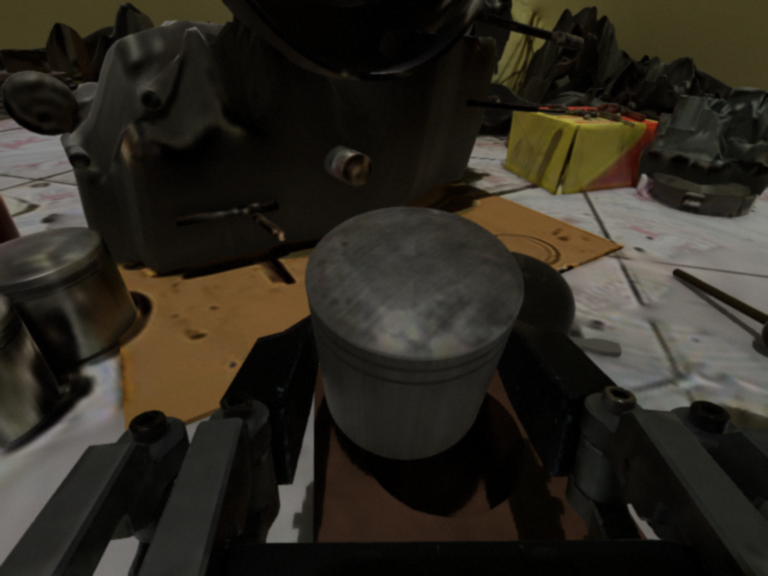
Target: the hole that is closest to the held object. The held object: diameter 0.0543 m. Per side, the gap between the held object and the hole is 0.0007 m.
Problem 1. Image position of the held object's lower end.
[402, 380]
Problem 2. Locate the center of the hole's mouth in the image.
[440, 433]
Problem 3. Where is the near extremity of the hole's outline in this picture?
[435, 516]
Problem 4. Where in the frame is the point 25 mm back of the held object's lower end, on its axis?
[407, 337]
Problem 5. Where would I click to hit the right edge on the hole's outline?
[525, 448]
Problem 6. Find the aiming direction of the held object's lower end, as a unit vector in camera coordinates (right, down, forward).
[-0.02, 0.69, 0.72]
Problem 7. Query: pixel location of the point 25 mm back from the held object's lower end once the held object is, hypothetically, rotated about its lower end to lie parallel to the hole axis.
[407, 323]
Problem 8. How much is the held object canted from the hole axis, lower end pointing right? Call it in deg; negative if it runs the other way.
-1
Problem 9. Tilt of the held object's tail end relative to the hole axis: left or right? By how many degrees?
1° right
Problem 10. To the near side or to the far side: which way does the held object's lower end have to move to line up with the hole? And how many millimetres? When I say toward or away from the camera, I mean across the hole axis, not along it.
10 mm to the near side
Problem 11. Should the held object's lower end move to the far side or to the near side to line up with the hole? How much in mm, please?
10 mm to the near side
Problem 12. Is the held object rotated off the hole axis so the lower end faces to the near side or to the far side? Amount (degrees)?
14° to the far side
